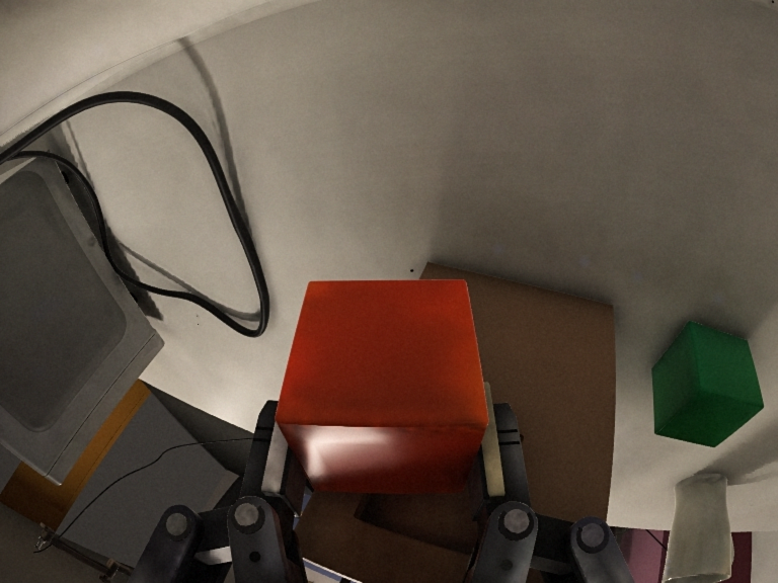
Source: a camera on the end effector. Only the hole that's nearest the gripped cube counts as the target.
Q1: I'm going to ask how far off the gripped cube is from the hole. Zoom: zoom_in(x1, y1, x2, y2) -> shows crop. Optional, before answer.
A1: zoom_in(160, 193, 550, 583)
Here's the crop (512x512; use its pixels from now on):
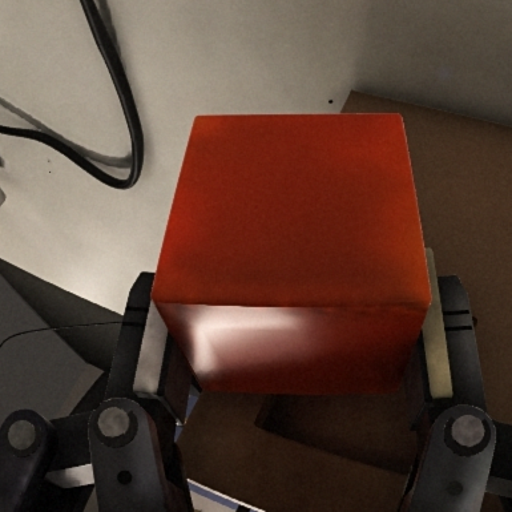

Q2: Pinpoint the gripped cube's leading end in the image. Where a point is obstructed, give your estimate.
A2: x=301, y=309

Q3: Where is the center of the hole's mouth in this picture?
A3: x=373, y=373

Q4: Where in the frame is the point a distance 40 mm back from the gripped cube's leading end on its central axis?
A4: x=295, y=221

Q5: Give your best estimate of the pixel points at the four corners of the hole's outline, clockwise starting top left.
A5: x=319, y=274, x=478, y=317, x=436, y=483, x=252, y=425

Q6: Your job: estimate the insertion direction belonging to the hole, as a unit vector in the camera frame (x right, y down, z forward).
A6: [0.04, 0.72, 0.69]

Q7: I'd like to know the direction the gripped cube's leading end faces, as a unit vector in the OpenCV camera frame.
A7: [0.03, 0.74, 0.67]

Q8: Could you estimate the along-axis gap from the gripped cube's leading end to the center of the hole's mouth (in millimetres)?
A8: 17 mm

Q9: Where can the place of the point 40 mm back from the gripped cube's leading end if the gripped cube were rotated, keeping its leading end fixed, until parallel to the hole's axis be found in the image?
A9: x=294, y=226

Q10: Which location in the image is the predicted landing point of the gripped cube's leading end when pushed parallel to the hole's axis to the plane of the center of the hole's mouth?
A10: x=303, y=334

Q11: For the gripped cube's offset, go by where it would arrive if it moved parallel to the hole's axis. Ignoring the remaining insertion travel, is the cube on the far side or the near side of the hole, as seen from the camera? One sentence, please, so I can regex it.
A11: It is on the far side.

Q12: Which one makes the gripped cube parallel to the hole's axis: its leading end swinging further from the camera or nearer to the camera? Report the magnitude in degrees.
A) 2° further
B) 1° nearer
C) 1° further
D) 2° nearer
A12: A

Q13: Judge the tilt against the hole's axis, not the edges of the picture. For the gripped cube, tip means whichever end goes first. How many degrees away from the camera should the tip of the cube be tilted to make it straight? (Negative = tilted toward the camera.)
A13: 2°

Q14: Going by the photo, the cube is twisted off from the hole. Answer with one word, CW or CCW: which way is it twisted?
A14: CCW

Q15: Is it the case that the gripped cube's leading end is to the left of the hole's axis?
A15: yes

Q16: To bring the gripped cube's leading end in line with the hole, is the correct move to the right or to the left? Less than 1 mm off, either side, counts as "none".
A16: right

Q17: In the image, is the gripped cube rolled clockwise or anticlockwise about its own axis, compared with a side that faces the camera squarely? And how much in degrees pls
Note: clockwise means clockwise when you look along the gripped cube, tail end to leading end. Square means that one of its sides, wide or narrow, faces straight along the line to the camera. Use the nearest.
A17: clockwise, 5°
